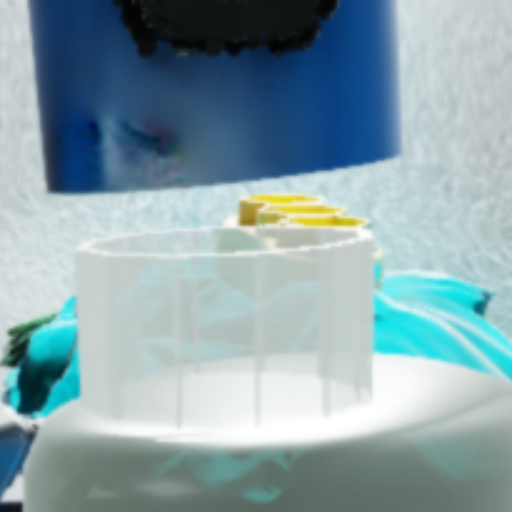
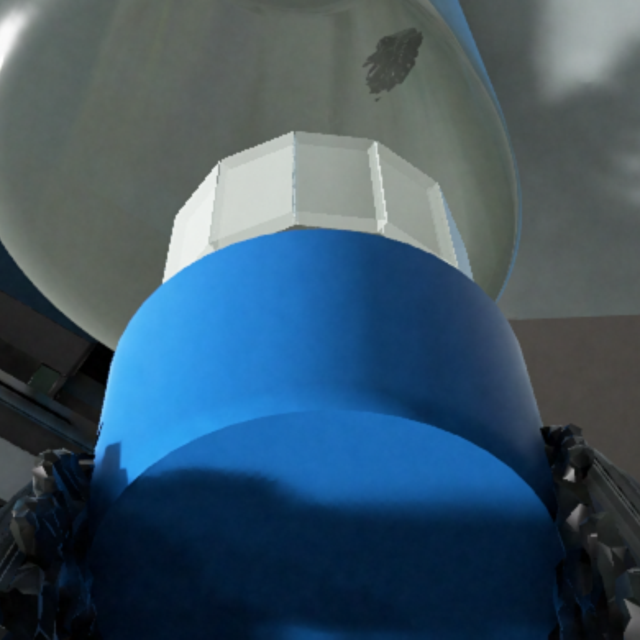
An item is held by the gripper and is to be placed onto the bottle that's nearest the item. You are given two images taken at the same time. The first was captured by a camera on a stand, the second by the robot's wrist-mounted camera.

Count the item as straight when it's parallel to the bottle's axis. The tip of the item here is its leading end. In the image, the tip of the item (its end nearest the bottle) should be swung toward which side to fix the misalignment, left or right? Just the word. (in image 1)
left
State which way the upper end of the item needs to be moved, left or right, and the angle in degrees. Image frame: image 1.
Right, 3.3 degrees
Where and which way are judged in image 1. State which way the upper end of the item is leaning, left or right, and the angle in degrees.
Left, 3.3 degrees
